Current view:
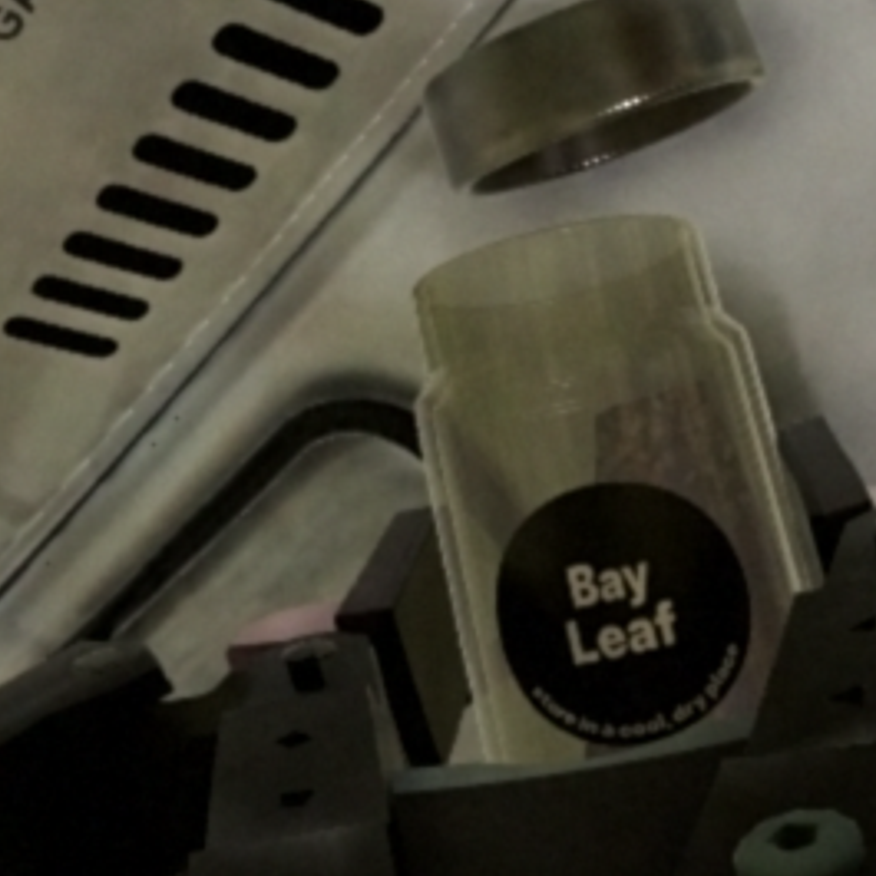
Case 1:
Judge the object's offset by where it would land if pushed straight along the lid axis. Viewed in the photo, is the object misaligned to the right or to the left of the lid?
Left

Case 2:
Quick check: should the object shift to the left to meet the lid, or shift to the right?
It should shift to the right.

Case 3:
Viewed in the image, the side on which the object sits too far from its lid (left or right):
Left

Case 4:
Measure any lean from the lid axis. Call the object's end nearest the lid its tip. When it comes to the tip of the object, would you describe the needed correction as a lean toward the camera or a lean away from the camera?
Toward

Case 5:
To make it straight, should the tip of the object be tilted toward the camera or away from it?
The tip should be tilted 12° toward the camera.

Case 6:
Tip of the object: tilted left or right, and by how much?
Right by 6°

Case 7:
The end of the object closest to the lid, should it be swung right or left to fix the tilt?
It should be swung left.

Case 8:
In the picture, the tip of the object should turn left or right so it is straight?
left
